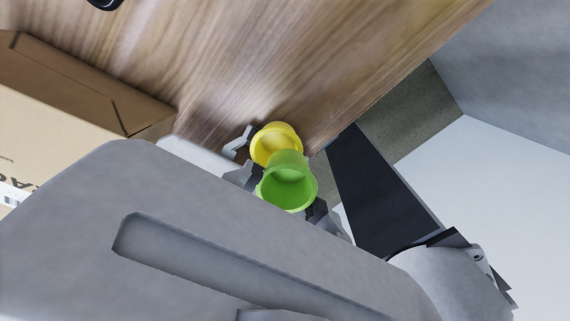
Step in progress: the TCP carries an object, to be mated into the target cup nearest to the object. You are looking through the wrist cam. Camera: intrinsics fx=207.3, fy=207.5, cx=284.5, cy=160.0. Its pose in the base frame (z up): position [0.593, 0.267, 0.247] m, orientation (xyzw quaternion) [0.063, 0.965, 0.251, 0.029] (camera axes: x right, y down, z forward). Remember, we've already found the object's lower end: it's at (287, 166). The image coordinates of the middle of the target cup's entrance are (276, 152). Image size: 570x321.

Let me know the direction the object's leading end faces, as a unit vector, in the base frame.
[-0.02, -0.02, -1.00]
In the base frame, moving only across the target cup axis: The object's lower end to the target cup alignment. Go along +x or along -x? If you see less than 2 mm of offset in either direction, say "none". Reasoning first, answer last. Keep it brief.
Move right ≈ -12.3 mm, along [-0.98, 0.21, 0.00]
Move to the far side ≈ -5.0 mm, along [0.21, 0.98, 0.00]
x: -12.3 × -0.98 + -5.0 × 0.21 = 11.0 mm
So: +x
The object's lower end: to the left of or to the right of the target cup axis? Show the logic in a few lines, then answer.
Leading end at (287, 166), target cup at (276, 152)
Gap along the axis ≈ 17.9 mm
Pushed straight in, it lands at (287, 157)
Its miss has a component of 12.0 px right
Scale that way ≈ 0.97 px/mm
Offset = 12.0 / 0.97 = 12.4 mm
So: Right
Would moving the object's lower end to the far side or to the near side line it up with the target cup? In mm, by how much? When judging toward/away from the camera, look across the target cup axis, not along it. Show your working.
Leading end at (287, 166), target cup at (276, 152)
Gap along the axis ≈ 17.9 mm
Pushed straight in, it lands at (287, 157)
Its miss has a component of 4.3 px to the far side
Scale that way ≈ 0.86 px/mm
Offset = 4.3 / 0.86 = 5.0 mm
So: Near side, 5.0 mm
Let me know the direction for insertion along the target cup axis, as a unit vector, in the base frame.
[0.00, 0.00, -1.00]
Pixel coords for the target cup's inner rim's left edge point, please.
(254, 150)
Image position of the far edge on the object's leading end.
(286, 182)
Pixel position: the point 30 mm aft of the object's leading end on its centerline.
(286, 185)
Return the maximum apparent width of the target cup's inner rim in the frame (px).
44 px
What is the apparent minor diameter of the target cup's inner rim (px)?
38 px
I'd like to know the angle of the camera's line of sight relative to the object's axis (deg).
32°
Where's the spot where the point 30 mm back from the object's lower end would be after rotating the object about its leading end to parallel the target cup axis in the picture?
(287, 184)
